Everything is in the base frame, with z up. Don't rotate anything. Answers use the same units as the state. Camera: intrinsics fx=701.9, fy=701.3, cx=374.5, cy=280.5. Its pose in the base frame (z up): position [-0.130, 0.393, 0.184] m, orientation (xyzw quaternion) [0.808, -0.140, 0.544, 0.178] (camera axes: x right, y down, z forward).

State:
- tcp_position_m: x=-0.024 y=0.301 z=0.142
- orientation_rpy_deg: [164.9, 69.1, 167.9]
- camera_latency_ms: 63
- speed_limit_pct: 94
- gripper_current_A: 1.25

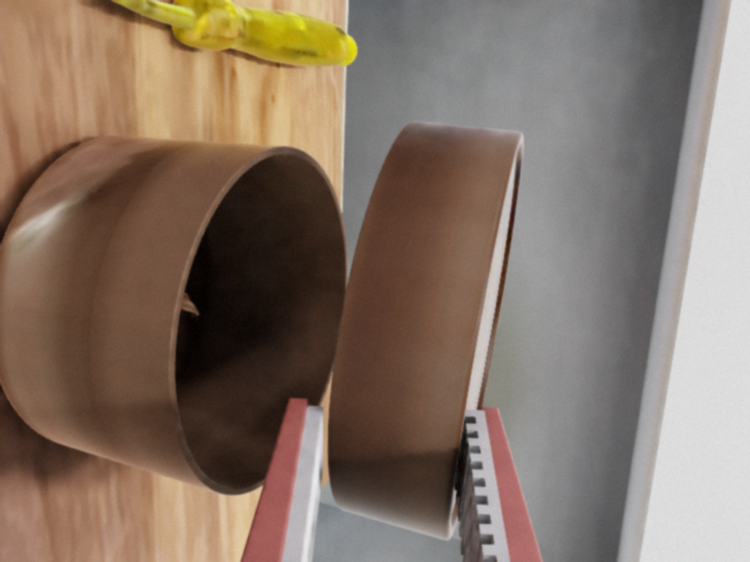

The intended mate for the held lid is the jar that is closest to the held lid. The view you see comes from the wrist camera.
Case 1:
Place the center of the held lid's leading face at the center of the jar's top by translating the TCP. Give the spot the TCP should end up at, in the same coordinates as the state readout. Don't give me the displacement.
x=-0.021 y=0.292 z=0.108

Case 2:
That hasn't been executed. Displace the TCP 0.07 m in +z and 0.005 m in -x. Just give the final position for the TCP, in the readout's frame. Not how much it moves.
x=-0.029 y=0.301 z=0.212
